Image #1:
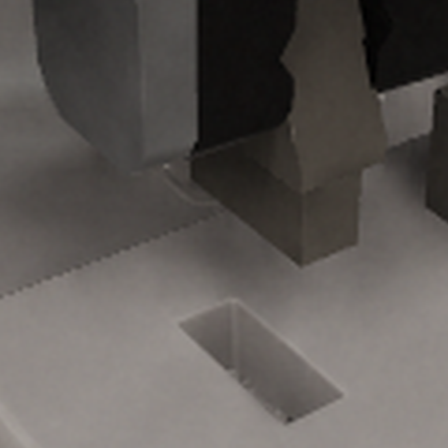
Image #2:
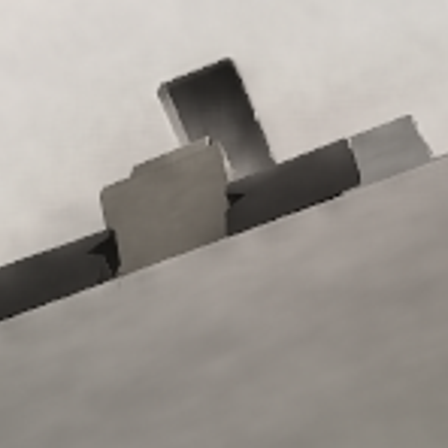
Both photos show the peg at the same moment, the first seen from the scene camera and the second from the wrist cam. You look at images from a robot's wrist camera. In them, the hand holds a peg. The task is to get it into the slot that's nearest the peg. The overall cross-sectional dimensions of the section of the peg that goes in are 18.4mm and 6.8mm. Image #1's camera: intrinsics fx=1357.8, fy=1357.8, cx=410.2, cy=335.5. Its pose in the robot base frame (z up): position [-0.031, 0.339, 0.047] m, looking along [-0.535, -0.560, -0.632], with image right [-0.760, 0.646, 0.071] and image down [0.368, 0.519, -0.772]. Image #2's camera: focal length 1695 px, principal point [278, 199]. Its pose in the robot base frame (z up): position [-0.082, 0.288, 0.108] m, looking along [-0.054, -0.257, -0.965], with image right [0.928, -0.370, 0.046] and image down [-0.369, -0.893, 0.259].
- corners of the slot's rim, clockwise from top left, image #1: [175, 321], [234, 296], [346, 394], [285, 424]
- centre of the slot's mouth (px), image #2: [233, 168]
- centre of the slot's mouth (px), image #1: [258, 357]
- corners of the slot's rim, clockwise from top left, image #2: [154, 87], [231, 56], [310, 247], [235, 277]
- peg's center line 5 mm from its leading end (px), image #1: [272, 166]
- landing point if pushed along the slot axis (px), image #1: [270, 335]

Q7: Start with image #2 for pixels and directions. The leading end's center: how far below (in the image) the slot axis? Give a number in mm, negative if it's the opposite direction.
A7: +3.0

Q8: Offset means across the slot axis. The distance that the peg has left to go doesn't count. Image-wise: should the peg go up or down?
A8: Up
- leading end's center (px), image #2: [213, 250]
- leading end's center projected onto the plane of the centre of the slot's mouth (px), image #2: [211, 200]
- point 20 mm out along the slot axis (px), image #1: [258, 194]
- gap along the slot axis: 15.9 mm
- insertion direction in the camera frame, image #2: [-0.05, -0.26, 0.96]
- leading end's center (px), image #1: [271, 210]
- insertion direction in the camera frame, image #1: [-0.07, 0.77, 0.63]
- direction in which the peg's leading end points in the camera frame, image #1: [-0.08, 0.77, 0.63]
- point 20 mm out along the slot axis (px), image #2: [238, 228]

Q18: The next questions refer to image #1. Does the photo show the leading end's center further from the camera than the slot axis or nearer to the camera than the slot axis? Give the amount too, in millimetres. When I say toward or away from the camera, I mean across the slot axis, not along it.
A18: further, 3.4 mm

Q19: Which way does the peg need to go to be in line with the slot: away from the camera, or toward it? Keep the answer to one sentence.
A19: It needs to go toward the camera.
